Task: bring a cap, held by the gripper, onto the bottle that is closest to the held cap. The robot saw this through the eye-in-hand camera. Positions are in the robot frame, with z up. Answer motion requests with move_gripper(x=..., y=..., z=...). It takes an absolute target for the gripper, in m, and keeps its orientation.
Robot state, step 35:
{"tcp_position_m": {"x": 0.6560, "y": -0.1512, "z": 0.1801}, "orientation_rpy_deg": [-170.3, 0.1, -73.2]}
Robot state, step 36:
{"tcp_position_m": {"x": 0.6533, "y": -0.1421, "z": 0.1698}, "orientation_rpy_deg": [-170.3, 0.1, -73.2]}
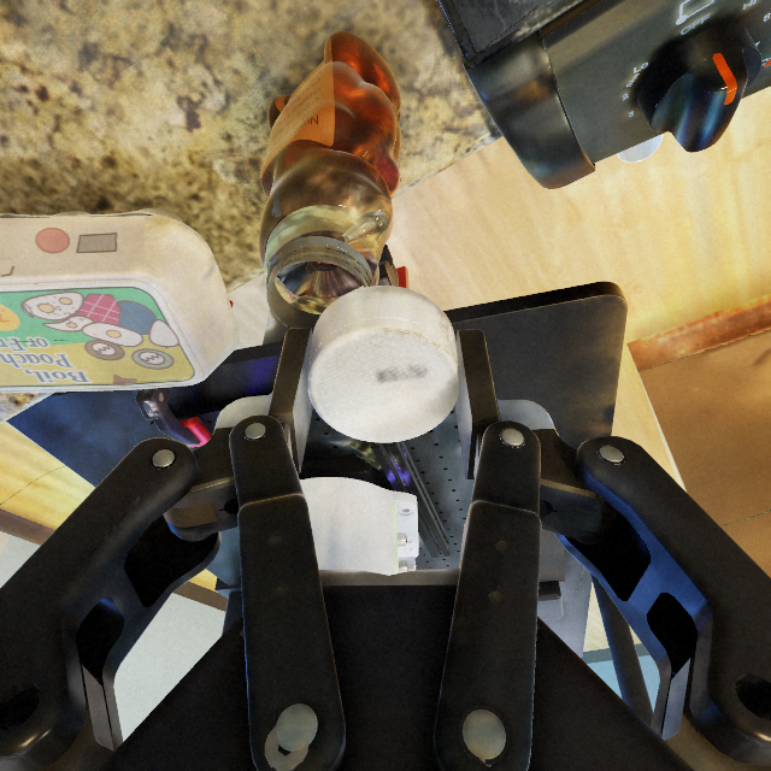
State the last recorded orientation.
[-170.3, 0.1, -73.2]

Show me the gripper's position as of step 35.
{"x": 0.6560, "y": -0.1512, "z": 0.1801}

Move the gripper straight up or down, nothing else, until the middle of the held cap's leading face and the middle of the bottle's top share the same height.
move_gripper(x=0.6533, y=-0.1421, z=0.1451)
